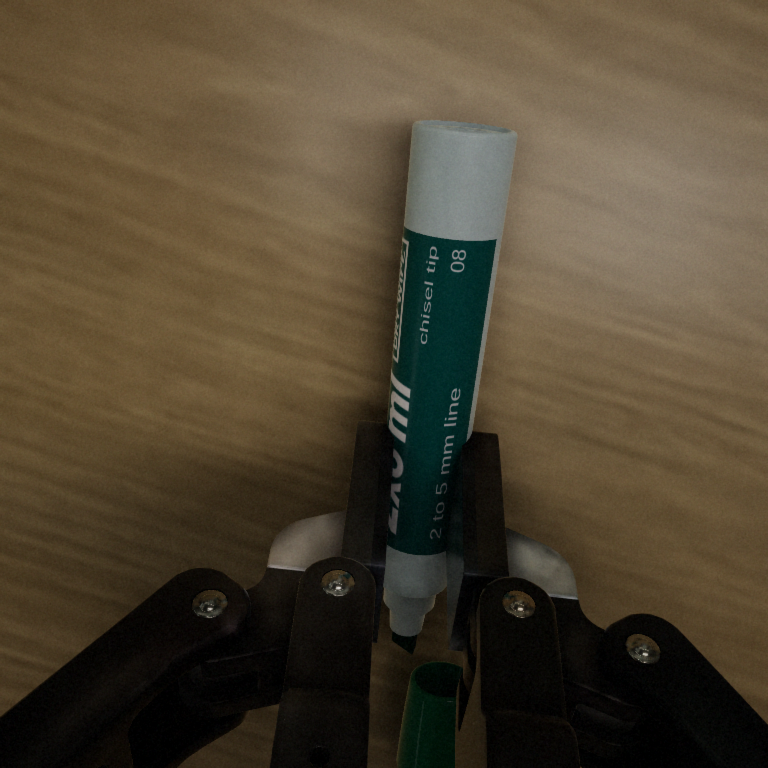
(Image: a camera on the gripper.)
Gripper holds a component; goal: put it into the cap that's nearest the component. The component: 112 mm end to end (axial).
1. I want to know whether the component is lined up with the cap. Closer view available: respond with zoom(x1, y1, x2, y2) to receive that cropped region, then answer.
zoom(290, 508, 550, 768)
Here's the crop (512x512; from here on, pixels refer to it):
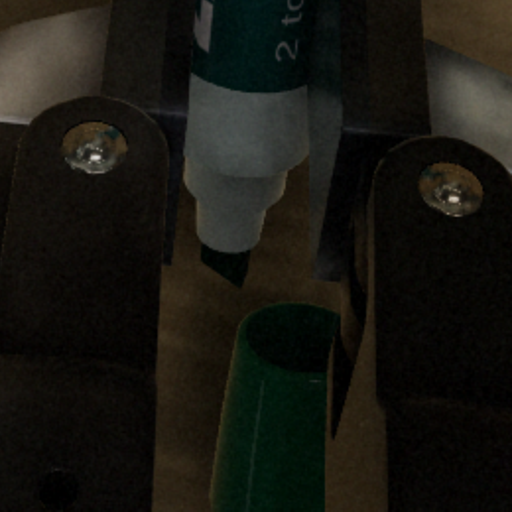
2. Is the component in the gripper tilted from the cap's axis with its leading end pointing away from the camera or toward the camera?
away
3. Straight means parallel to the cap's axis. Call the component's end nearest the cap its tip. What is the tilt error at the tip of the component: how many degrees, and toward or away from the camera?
8° away from the camera
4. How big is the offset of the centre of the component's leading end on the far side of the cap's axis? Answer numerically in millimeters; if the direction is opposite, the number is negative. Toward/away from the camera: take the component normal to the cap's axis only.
-5
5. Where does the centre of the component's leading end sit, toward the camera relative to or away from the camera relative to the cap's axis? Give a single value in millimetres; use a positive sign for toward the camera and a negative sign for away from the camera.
+5
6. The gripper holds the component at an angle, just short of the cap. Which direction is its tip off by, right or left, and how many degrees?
Left, 2 degrees
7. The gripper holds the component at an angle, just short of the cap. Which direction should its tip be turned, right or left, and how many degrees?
Right, 2 degrees
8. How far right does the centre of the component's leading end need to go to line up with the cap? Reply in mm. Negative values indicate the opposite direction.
+9
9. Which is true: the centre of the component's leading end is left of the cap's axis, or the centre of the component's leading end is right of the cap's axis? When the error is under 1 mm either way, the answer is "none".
left
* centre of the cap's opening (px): [303, 337]
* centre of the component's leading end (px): [231, 276]
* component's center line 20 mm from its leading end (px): [249, 129]
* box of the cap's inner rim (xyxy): [246, 304, 360, 373]
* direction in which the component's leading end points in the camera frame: [-0.09, 0.92, 0.38]
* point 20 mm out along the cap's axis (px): [318, 183]
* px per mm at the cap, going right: 8.6
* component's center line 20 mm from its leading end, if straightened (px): [245, 115]
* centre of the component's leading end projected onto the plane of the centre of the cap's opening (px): [224, 353]
